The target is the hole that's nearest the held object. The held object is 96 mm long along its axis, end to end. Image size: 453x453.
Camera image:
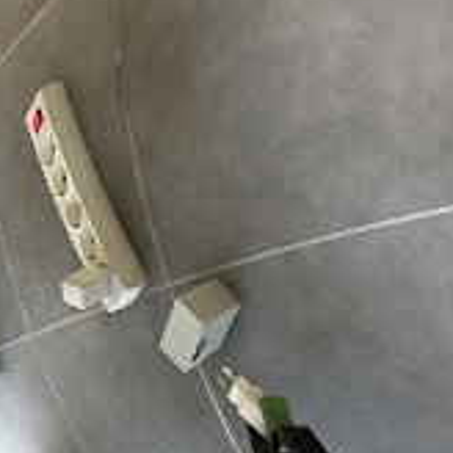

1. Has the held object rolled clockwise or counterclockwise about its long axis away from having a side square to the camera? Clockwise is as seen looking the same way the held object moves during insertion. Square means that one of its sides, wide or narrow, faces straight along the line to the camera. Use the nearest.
Clockwise
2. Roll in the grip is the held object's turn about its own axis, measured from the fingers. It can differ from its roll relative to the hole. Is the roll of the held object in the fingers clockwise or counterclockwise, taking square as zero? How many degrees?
Hard to tell from this view: somewhere between 28 degrees clockwise and 11 degrees counterclockwise. I'd look again from closer, or from another side.
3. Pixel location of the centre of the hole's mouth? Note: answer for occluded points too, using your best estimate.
(198, 350)
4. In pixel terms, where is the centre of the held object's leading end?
(221, 373)
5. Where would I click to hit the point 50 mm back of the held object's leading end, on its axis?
(259, 410)
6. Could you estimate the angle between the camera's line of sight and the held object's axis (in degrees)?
77 degrees
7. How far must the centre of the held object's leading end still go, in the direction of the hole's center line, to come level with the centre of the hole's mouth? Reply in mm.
Unclear from this far: about 3 to 54 mm. A closer look would settle it.
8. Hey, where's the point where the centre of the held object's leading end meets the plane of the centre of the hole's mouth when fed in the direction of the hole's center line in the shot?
(197, 349)
